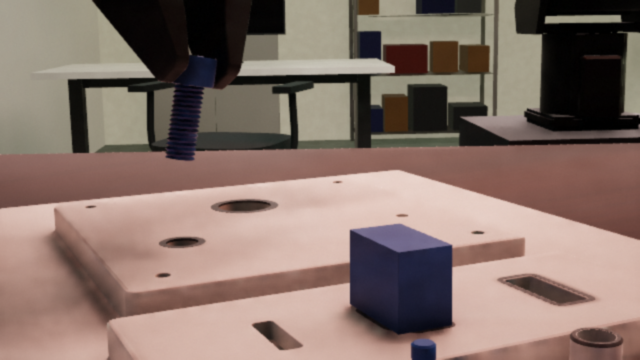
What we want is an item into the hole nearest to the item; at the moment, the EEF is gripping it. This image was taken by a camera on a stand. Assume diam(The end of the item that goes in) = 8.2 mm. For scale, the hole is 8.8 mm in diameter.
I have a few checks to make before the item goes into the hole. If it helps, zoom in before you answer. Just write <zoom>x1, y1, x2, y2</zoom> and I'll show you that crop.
<zoom>20, 0, 300, 280</zoom>
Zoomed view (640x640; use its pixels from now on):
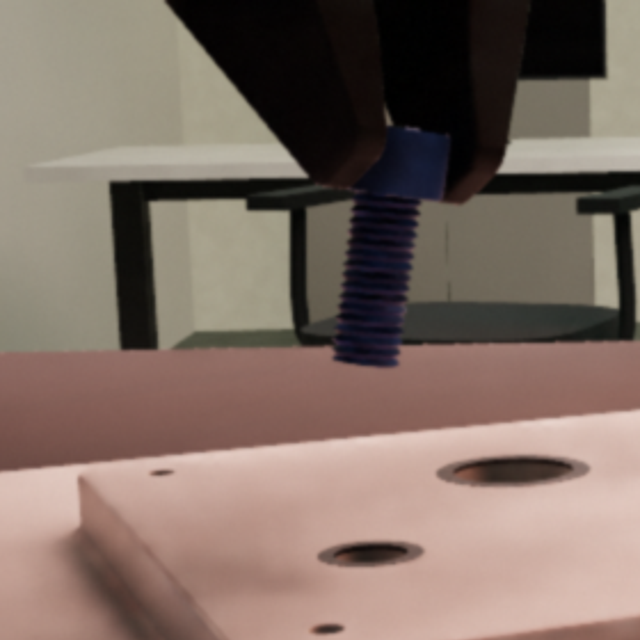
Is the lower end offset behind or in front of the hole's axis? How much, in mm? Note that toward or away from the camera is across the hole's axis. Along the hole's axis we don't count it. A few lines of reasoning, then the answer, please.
Lower end at [364, 362], hole at [371, 553]
Gap along the axis ≈ 23.2 mm
Pushed straight in, it lands at [373, 553]
Its miss has a component of 0.5 px toward the viewer
Scale that way ≈ 2.0 px/mm
Offset = 0.5 / 2.0 = 0.2 mm
Final answer: 0.2 mm in front
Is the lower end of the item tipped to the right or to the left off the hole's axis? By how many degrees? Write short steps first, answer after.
Lower end at [364, 362]
20 mm back along its center line: [386, 193]
If it were straight, that would be at [356, 192]
The difference has a component of 29.2 px to the right
At about 8.67 px/mm, that's 29.2 / 8.67 = 3.4 mm
Its rear end leans asin(3.4 / 20) = 10° that way, so its lower end points to the left
Final answer: 10° left
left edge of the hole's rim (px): [333, 555]
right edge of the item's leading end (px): [399, 366]
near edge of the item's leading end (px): [365, 366]
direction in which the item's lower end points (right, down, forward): [-0.14, 0.98, 0.10]
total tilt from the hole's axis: 10°
